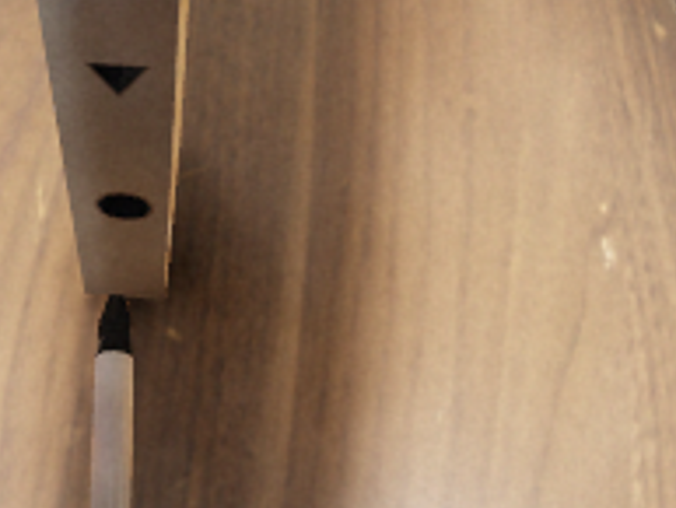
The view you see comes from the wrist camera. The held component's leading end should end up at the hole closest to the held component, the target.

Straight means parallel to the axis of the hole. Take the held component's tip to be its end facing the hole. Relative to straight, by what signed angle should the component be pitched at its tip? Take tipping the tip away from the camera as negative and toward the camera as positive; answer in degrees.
+6°
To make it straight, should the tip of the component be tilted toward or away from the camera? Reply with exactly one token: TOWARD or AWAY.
TOWARD
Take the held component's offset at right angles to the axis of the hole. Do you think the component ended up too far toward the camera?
Yes
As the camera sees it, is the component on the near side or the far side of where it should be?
the near side
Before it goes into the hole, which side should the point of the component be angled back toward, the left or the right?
It should be angled back toward the right.
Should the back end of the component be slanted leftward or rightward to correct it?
It should be slanted leftward.
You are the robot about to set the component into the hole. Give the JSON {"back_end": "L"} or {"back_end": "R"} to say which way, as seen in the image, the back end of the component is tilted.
{"back_end": "R"}
